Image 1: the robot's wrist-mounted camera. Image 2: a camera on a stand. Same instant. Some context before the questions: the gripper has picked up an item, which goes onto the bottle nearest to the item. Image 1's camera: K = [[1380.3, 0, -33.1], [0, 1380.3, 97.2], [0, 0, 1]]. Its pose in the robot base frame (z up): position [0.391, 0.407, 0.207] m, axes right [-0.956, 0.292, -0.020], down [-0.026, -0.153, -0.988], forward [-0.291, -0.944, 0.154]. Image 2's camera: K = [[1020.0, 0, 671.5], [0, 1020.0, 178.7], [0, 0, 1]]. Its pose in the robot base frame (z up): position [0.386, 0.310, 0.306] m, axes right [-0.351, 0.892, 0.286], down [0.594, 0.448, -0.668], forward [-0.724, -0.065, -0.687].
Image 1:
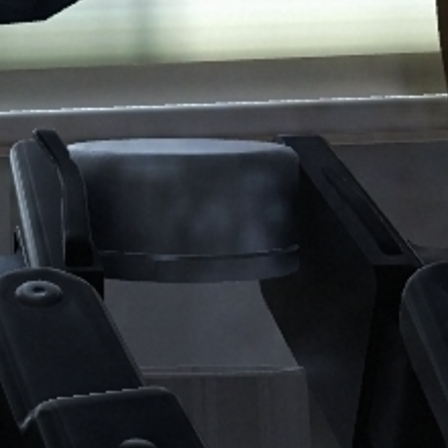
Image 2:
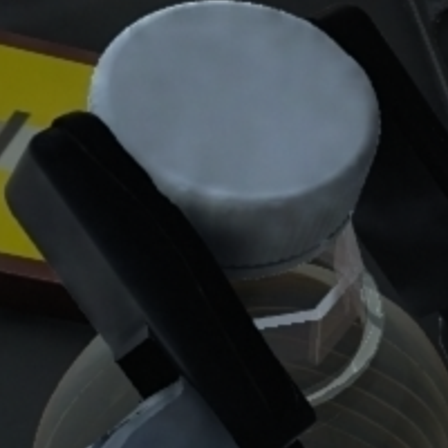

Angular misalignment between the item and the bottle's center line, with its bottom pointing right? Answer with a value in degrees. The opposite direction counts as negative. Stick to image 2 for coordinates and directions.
-7

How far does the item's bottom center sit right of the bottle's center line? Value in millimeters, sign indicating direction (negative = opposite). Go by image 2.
-4

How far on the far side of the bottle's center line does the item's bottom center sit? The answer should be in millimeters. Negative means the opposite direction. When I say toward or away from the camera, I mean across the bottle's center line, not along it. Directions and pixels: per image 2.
3

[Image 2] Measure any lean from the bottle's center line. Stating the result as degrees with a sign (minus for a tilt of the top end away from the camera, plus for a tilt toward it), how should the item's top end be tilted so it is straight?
-8°

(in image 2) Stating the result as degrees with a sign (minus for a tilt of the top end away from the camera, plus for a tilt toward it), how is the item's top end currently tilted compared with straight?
+8°
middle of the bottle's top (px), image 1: [202, 369]
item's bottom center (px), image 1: [176, 264]
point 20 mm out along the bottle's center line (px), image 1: [194, 194]
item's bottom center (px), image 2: [230, 170]
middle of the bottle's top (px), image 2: [266, 253]
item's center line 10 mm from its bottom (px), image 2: [240, 119]
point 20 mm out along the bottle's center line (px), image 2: [269, 139]
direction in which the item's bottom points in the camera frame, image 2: [-0.43, 0.55, 0.72]
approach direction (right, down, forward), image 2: [-0.29, 0.67, 0.69]
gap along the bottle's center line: 12 mm
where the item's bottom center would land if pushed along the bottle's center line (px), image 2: [231, 237]
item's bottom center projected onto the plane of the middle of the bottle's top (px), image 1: [181, 367]

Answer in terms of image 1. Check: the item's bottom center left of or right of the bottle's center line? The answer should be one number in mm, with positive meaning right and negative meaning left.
-2
